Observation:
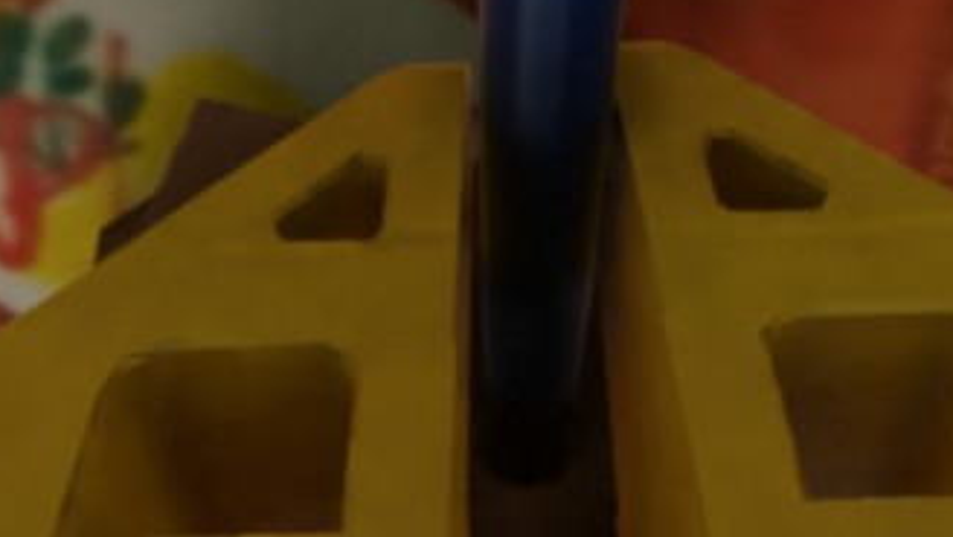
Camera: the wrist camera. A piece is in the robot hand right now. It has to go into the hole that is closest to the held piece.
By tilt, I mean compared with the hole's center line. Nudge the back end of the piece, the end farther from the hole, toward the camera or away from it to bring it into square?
Away from it

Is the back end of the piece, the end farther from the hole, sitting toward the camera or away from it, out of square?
Toward the camera

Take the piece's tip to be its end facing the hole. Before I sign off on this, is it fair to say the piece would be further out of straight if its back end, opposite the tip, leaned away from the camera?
No

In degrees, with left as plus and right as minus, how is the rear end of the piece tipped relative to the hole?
+2.5°

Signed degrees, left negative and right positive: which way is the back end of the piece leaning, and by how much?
-2.5°

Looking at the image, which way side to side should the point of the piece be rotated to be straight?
Left

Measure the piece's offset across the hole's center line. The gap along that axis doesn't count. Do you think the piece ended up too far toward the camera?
No
